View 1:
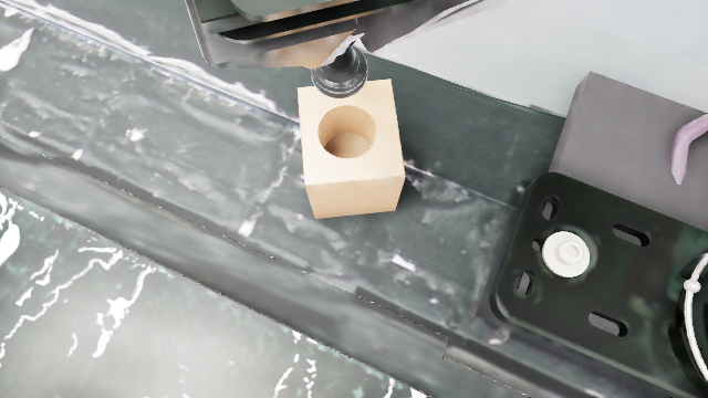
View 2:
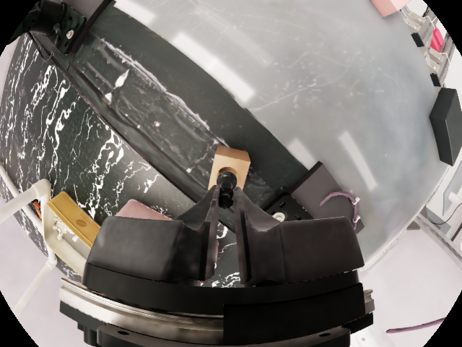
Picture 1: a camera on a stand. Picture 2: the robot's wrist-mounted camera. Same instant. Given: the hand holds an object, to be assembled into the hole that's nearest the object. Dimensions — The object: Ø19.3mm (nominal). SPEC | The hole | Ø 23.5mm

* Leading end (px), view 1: (339, 73)
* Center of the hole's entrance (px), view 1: (347, 131)
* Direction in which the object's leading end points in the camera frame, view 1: [-0.01, 0.25, 0.97]
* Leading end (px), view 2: (226, 180)
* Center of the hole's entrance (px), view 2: (227, 176)
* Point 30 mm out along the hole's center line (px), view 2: (226, 188)
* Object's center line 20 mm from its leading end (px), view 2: (225, 191)
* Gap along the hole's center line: 28.5 mm
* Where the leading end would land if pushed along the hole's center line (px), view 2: (227, 170)
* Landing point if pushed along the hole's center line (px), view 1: (341, 114)

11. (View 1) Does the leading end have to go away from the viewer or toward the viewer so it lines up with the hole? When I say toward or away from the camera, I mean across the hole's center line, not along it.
Toward

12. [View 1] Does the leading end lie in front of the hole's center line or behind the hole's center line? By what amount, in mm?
7.7 mm behind

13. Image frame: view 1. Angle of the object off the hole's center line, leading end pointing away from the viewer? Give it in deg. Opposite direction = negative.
3
